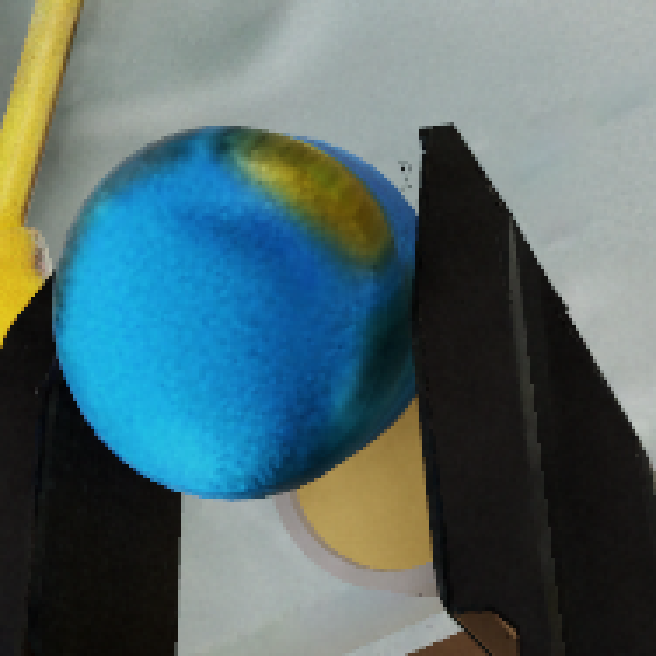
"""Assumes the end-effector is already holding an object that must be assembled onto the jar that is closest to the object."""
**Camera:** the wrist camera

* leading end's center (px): (277,302)
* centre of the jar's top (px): (382,467)
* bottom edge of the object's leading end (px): (263,465)
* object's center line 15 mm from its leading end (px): (226,313)
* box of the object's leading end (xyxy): [126, 135, 443, 466]
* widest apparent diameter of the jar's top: 246 px
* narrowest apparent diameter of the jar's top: 232 px
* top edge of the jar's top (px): (398,346)
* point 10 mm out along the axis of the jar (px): (356,468)
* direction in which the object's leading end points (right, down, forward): [0.35, -0.07, 0.94]
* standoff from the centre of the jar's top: 20 mm
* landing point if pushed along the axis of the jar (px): (339,321)
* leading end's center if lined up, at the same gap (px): (325,469)

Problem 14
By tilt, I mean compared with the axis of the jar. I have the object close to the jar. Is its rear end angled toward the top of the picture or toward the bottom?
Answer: Bottom

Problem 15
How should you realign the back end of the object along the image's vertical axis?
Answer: Tilt it up

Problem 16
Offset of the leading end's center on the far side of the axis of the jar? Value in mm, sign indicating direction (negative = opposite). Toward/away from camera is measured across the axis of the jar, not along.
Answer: 7

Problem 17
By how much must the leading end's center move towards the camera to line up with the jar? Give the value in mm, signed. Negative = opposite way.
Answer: 7
